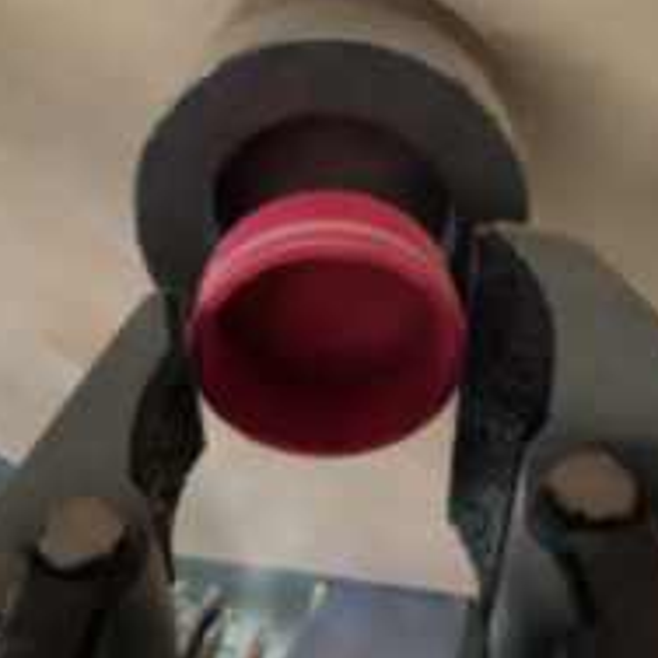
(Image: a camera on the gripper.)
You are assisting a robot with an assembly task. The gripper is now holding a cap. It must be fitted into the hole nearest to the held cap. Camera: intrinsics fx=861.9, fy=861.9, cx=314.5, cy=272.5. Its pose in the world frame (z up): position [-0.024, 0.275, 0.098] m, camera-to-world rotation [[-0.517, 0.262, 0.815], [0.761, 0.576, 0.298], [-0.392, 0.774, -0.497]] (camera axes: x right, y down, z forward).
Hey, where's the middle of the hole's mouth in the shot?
(328, 231)
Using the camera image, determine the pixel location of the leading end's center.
(326, 291)
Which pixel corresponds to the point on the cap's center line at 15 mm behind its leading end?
(327, 349)
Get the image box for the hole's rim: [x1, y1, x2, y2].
[202, 111, 456, 334]
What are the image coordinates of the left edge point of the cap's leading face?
(207, 284)
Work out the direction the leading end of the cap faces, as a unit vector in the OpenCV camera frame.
[0.00, -0.56, 0.83]
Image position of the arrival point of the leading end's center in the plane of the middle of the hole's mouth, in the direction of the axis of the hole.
(328, 271)
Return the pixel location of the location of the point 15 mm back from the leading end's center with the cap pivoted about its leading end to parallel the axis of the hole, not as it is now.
(321, 346)
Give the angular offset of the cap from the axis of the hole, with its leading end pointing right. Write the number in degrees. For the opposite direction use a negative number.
-4
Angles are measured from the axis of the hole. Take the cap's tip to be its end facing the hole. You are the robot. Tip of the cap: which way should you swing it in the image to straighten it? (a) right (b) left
a
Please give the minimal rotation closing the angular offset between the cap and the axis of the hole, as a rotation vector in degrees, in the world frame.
[4, 0, 2]
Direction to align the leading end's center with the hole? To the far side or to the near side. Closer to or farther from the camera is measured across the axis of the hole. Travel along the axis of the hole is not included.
Near side
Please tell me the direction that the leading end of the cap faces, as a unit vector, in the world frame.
[0.52, -0.08, -0.85]
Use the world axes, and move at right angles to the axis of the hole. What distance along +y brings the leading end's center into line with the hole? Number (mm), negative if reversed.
-5
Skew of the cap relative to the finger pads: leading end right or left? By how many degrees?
0 deg
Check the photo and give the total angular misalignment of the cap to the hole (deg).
5 deg
